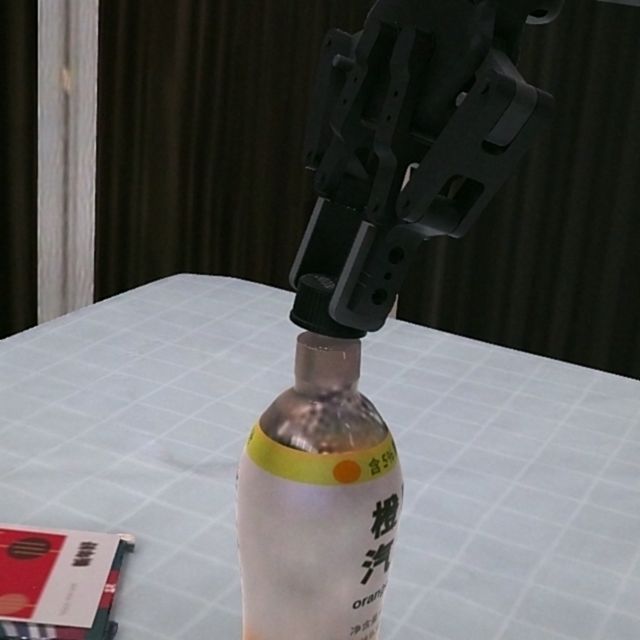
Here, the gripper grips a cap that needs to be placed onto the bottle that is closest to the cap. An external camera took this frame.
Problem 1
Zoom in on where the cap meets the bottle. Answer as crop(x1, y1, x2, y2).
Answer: crop(250, 250, 390, 390)
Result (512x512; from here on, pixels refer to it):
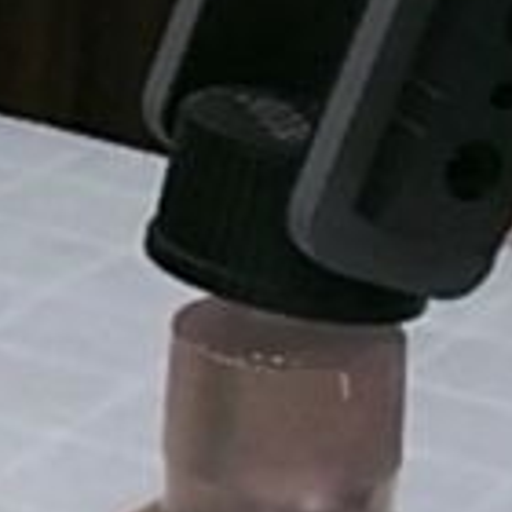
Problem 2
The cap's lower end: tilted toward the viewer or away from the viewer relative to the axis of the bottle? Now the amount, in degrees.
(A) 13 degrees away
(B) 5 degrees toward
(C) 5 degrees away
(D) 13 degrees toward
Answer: B
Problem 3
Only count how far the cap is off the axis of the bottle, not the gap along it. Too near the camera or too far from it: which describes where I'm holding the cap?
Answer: Too far from it.
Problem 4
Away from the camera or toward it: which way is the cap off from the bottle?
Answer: away
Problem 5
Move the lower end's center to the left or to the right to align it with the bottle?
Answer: Right
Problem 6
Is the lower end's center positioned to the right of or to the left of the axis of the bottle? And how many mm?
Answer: Left, 1 mm
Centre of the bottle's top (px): (289, 331)
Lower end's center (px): (284, 277)
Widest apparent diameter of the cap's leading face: 292 px
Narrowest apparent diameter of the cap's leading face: 76 px
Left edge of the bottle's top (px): (169, 321)
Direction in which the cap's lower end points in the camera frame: [-0.21, 0.94, 0.26]
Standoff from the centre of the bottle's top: 5 mm
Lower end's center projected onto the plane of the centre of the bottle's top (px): (281, 324)
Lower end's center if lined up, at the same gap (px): (293, 283)
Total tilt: 9 degrees
